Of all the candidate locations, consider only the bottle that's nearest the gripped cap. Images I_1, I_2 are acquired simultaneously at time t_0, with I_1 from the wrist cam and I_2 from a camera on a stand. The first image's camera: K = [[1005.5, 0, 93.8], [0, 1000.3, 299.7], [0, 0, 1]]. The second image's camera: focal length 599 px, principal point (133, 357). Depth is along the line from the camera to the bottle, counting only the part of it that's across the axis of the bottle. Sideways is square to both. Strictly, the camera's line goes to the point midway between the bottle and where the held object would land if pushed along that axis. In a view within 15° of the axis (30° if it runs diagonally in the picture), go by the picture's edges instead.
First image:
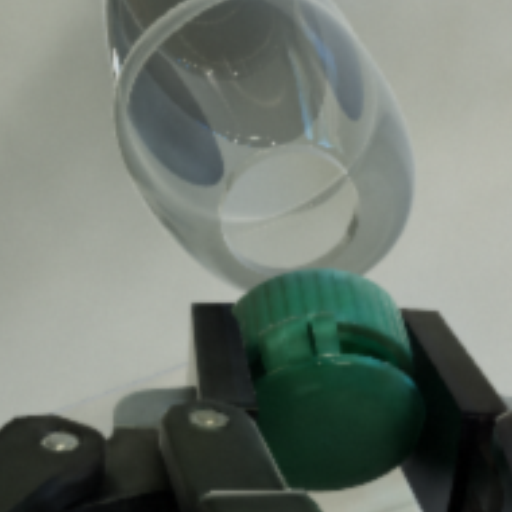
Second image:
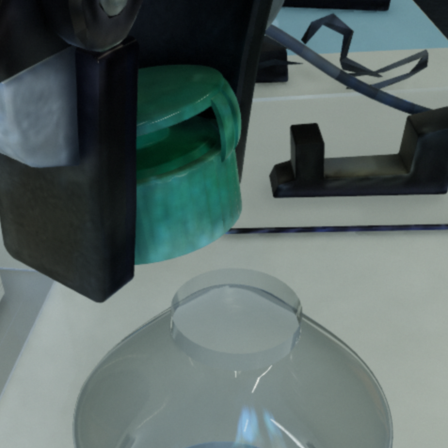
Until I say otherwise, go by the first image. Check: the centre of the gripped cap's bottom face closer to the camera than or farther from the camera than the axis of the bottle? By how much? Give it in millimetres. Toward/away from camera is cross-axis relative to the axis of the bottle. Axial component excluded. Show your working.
The first image: leading end at (309, 339), bottle at (286, 207)
The second image: leading end at (154, 219), bottle at (234, 325)
Let g be the gap along the axis, d the offset away from the first image's camera, and s the offset to the right in the first image
s ≈ -3.4 mm
In the first image it looks 21.6 mm out along the axis: 0.42 g + 0.91 d + 0.02 s = 21.6
In the second image it looks 17.1 mm out along the axis: 0.74 g + 0.06 d - 0.67 s = 17.1
Solving: g = 18.8 mm, d = 15.1 mm
Answer: farther, 15.1 mm
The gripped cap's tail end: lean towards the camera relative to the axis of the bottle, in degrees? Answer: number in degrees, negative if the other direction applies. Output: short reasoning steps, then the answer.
If it were straight, the gripped cap would be seen about 32° from end-on
It's seen about 42° from end-on
Its tail end leans 42 - 32 = 10° farther from the camera, so its leading end points closer to the camera
Answer: -10
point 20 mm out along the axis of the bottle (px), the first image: (305, 258)
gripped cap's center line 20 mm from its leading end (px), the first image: (327, 428)
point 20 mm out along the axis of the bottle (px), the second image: (241, 233)
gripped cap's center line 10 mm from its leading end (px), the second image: (142, 163)
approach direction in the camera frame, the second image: [0.07, 0.70, 0.71]
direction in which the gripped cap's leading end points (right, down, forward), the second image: [0.21, 0.77, 0.61]
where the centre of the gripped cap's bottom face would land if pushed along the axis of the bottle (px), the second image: (158, 304)
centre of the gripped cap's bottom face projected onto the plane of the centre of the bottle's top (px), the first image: (292, 285)
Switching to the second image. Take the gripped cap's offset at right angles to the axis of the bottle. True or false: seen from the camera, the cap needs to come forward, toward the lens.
True
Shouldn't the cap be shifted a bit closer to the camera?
Yes
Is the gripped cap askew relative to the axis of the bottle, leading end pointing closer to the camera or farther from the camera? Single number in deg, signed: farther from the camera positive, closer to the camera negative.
-6
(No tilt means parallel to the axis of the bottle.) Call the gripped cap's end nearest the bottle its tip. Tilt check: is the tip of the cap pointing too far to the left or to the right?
right
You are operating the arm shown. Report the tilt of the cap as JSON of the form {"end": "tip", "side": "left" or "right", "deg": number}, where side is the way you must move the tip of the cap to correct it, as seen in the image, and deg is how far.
{"end": "tip", "side": "left", "deg": 9}
